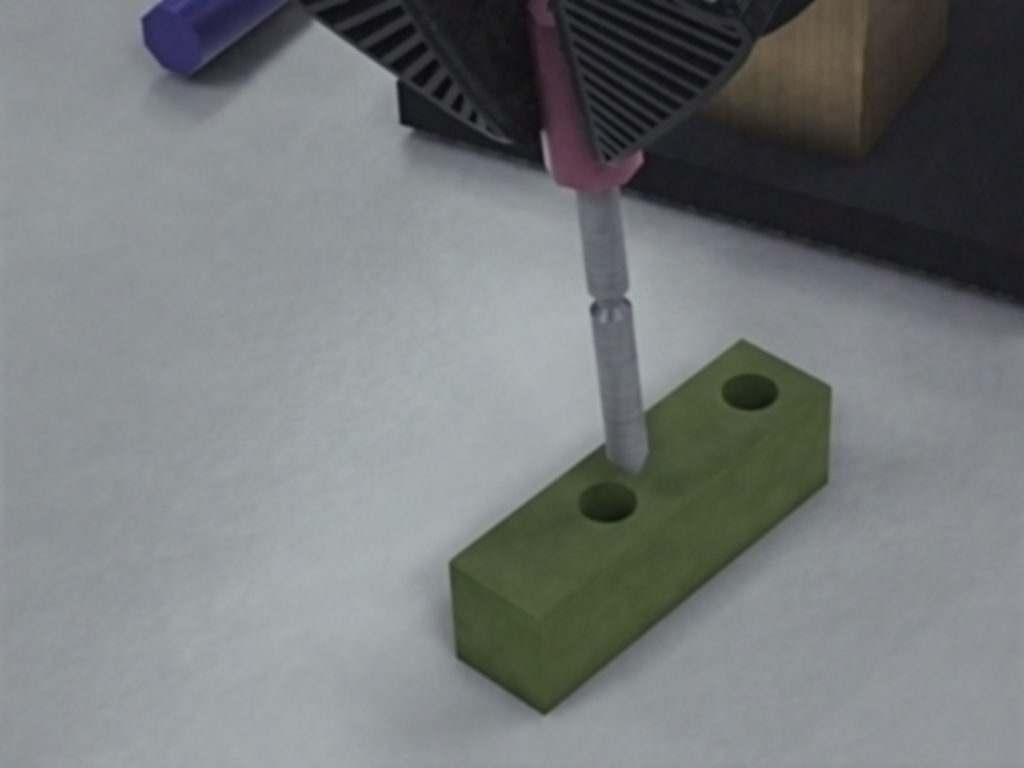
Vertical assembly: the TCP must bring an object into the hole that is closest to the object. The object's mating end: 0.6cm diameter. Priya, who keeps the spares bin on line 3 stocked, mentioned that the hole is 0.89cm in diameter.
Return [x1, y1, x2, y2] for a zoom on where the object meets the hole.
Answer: [520, 300, 780, 560]
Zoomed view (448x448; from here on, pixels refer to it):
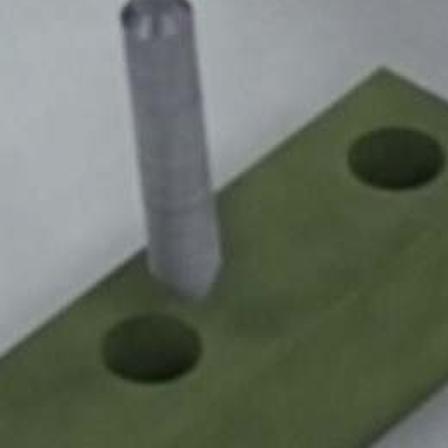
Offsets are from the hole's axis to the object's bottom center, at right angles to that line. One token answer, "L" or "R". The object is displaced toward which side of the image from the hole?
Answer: R
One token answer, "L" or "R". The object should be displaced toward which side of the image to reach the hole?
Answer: L
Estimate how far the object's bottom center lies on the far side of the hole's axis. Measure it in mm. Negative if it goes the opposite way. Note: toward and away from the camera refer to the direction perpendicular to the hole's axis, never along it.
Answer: -0.2
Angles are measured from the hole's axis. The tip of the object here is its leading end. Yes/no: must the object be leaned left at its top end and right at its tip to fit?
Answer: no
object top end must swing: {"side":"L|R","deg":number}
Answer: {"side":"R","deg":3.8}
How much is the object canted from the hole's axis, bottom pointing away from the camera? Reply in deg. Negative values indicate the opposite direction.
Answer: 0.3
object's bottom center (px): [188, 292]
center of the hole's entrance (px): [150, 349]
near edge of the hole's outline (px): [151, 384]
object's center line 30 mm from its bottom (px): [157, 19]
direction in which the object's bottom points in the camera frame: [0.11, 0.75, 0.65]
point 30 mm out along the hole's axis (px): [142, 79]
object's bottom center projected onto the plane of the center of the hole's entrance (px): [189, 349]
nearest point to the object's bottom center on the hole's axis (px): [149, 291]
